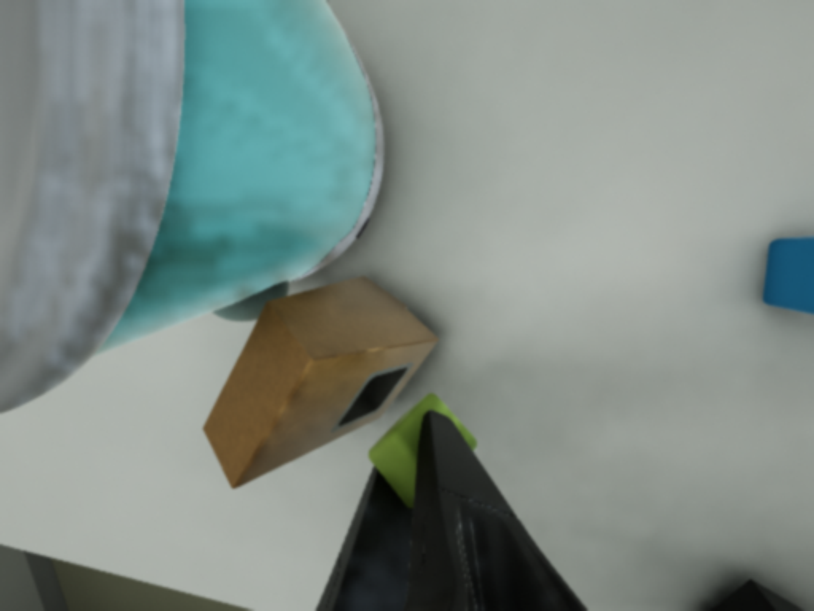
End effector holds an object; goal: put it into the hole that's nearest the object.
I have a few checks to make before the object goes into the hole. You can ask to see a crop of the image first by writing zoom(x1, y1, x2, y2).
zoom(290, 330, 470, 510)
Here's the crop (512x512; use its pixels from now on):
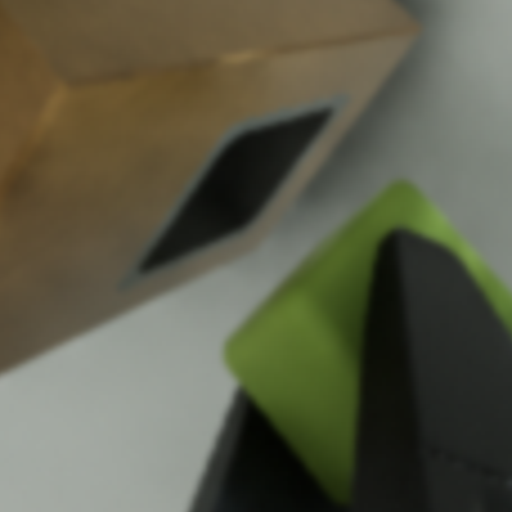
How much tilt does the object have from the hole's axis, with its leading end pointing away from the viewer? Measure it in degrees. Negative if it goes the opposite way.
-14
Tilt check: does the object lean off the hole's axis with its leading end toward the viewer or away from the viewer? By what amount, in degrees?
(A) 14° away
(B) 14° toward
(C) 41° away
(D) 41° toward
B
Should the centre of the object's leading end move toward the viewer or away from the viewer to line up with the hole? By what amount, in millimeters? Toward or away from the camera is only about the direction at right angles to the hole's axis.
Hard to tell from this view: somewhere between 2.0 mm toward and 8.0 mm away. A closer look or another angle would help.
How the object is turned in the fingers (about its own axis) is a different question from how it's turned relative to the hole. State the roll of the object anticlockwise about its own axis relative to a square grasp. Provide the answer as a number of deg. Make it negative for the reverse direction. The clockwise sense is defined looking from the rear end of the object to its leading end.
15
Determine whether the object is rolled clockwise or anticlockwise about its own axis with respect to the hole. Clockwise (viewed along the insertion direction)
anticlockwise
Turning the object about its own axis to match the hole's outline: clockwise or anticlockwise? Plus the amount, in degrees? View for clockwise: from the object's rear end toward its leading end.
23° clockwise
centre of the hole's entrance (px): [242, 186]
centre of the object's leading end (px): [309, 259]
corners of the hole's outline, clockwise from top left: [232, 135], [339, 105], [249, 226], [131, 278]
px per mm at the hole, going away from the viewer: 2.0
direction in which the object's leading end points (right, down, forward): [-0.67, -0.71, 0.20]
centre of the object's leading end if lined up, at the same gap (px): [310, 267]
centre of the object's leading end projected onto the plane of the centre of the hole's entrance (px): [238, 177]
